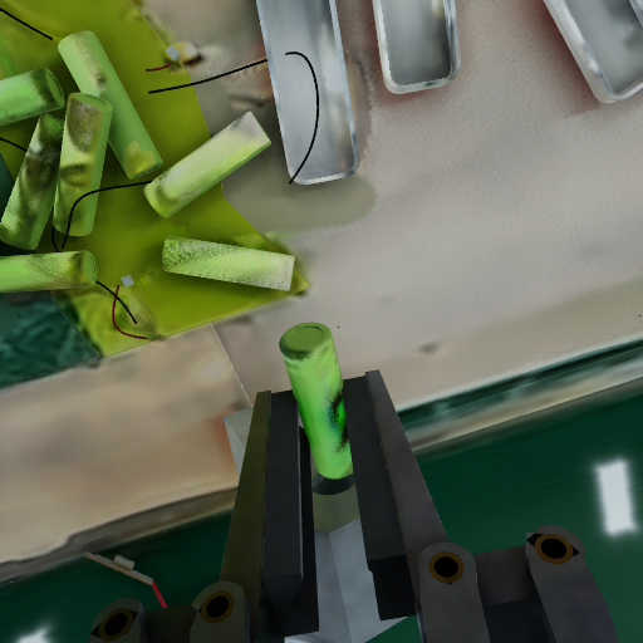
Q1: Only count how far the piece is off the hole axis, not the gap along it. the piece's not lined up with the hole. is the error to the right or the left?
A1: to the right
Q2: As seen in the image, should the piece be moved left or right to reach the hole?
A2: Left
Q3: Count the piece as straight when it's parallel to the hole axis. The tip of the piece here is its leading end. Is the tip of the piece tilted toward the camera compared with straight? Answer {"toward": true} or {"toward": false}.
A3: {"toward": false}
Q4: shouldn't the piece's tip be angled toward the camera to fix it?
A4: yes
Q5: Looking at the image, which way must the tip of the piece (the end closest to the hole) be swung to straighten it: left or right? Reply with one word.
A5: left
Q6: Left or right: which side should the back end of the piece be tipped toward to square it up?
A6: Right
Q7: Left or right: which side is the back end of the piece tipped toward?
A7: Left
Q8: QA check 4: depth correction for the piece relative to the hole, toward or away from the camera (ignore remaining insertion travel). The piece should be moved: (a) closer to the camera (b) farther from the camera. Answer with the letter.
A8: a
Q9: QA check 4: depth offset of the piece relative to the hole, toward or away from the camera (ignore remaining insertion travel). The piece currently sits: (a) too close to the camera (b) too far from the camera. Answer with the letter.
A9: b
